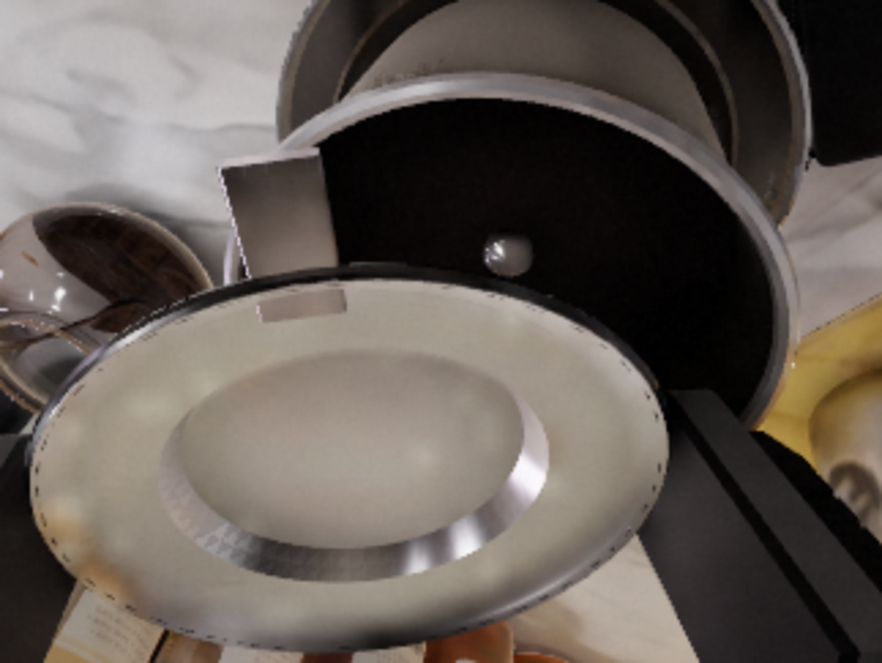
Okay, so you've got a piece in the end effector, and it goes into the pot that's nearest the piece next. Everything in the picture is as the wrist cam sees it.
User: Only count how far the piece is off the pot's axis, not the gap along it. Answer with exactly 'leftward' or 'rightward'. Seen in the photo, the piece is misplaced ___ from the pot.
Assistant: leftward
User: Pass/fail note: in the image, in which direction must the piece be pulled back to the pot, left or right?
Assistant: Right
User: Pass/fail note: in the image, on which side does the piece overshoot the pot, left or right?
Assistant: Left
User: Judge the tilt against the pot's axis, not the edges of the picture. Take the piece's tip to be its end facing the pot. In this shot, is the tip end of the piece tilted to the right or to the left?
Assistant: It's tilted to the left.
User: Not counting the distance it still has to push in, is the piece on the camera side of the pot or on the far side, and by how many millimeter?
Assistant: On the far side, 8.0 mm.
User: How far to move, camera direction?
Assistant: 8.0 mm toward the camera.
